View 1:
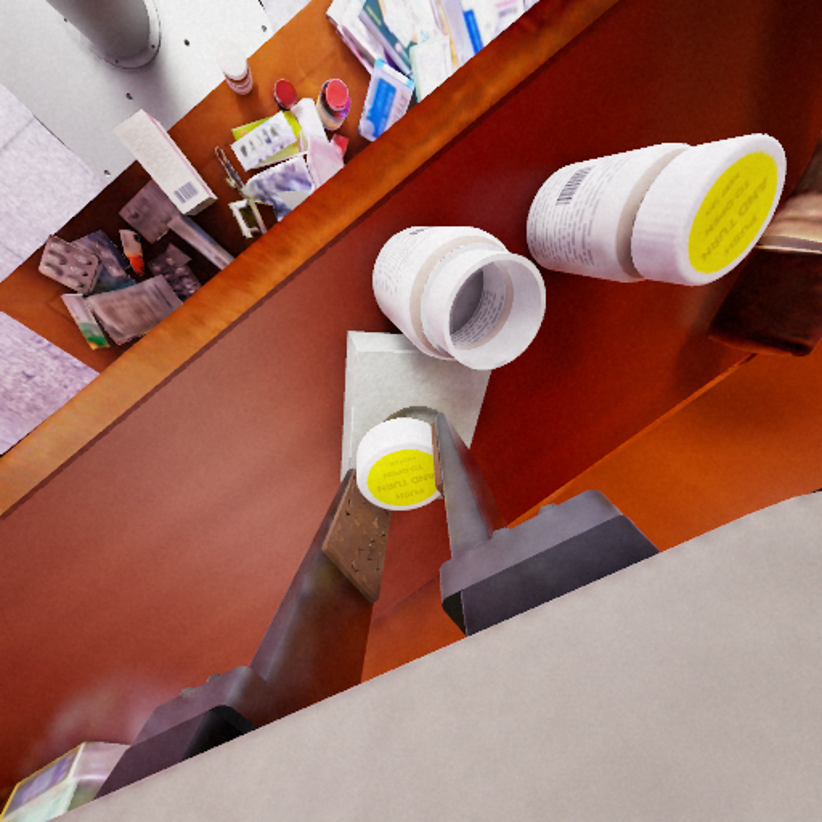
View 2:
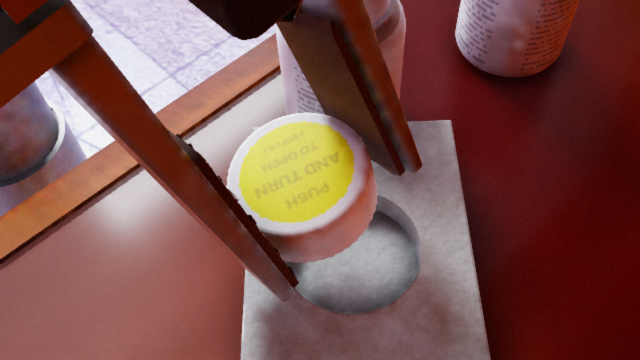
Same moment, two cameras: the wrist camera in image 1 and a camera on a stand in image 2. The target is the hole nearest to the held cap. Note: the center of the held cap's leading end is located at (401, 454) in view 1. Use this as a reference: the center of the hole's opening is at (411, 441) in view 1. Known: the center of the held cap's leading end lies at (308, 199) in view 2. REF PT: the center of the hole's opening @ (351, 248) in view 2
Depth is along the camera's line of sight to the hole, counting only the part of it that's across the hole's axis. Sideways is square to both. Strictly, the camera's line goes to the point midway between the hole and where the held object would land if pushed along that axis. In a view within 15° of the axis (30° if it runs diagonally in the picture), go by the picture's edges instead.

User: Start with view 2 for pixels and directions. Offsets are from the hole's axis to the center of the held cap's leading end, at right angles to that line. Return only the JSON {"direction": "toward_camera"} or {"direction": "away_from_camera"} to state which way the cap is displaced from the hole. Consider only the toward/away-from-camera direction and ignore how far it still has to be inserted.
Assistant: {"direction": "away_from_camera"}
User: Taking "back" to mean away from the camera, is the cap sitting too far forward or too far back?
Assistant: too far back
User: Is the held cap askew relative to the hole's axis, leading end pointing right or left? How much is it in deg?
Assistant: 9° right
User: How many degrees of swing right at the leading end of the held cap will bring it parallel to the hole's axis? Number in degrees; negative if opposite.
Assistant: -9
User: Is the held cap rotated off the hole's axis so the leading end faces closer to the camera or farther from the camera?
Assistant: Farther
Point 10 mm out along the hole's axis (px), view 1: (418, 453)
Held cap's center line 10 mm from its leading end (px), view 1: (404, 470)
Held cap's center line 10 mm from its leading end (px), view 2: (300, 180)
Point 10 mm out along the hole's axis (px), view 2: (351, 230)
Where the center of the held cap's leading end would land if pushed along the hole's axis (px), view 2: (312, 231)
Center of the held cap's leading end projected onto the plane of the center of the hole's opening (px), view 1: (391, 432)
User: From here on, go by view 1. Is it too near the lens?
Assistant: Yes
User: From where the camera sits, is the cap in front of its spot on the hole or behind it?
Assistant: in front
